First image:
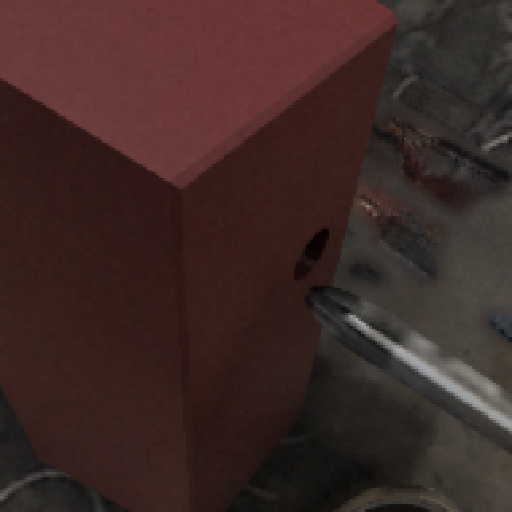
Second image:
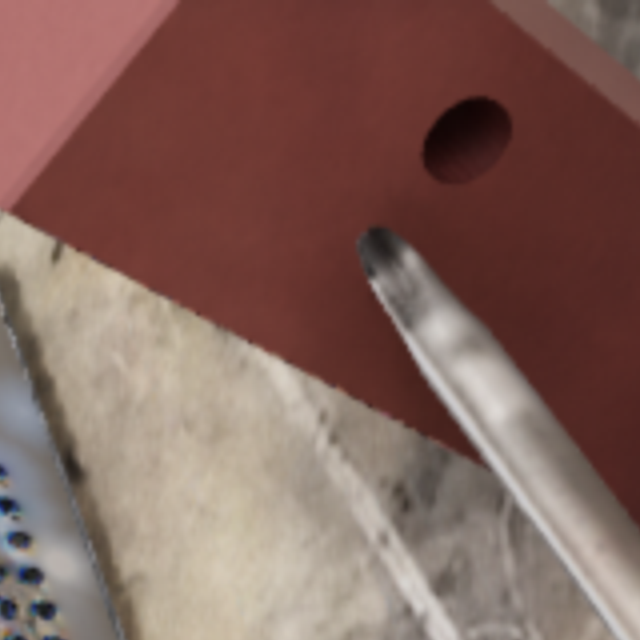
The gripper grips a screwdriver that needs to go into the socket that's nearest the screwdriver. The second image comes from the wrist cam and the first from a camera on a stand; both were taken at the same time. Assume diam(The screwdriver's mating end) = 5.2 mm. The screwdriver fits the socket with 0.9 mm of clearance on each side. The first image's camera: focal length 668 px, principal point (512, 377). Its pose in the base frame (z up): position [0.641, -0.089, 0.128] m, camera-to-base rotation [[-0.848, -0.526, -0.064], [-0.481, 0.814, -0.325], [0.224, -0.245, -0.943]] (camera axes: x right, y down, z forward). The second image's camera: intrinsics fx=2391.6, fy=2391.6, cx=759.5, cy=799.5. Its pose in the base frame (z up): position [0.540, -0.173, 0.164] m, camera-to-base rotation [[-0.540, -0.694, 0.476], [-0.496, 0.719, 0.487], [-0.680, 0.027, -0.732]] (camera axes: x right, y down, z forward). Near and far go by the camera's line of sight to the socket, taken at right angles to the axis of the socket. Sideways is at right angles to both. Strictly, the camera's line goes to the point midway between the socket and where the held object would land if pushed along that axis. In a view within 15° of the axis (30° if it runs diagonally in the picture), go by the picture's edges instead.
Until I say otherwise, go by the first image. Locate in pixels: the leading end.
(306, 290)
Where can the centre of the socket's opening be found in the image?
(311, 254)
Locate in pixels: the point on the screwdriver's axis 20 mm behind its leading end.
(472, 399)
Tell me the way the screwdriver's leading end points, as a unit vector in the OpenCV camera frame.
[-0.83, -0.55, -0.05]
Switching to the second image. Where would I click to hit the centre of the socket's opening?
(467, 141)
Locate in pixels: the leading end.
(367, 233)
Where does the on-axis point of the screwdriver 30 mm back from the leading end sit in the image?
(581, 525)
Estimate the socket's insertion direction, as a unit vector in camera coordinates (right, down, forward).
[-0.54, -0.69, 0.48]
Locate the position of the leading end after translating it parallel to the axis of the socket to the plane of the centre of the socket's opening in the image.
(339, 198)
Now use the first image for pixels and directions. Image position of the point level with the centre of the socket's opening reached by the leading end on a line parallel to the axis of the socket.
(270, 268)
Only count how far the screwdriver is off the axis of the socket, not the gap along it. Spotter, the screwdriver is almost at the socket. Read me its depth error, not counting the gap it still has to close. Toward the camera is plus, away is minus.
+9.4 mm
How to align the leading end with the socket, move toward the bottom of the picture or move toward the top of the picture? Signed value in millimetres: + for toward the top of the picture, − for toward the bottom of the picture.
3.5
